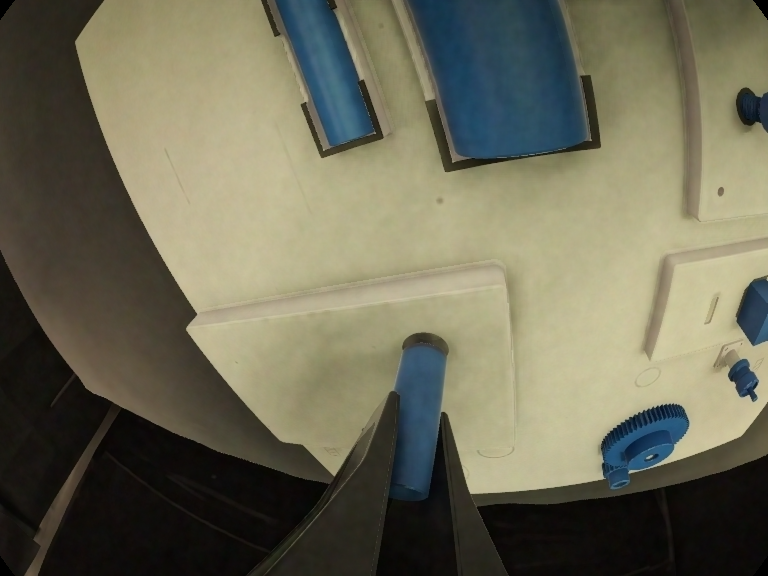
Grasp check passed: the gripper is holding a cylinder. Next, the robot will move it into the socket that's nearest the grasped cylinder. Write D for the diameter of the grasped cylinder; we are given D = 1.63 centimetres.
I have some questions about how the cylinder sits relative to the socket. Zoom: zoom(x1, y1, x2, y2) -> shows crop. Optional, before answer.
zoom(340, 230, 590, 480)
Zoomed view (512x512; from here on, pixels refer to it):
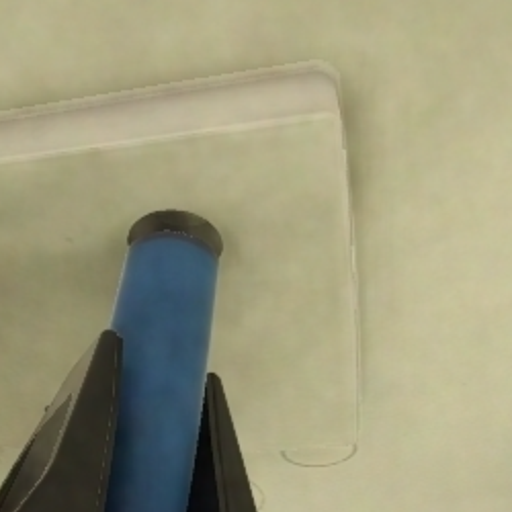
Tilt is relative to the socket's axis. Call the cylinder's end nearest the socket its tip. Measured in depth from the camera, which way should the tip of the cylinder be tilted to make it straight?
Away from the camera
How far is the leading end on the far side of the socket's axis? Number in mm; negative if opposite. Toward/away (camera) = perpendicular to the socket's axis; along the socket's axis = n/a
-0.4
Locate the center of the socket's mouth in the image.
(174, 245)
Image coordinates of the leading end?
(172, 260)
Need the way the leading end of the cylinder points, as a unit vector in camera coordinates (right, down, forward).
[0.21, -0.62, 0.75]
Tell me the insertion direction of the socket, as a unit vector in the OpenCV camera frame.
[0.20, -0.57, 0.80]
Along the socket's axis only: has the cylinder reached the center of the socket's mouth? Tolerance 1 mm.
No
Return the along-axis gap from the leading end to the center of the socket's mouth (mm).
4.1
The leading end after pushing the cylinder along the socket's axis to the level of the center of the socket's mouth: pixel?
(175, 243)
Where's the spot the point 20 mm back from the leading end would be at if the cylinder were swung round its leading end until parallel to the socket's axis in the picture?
(158, 354)
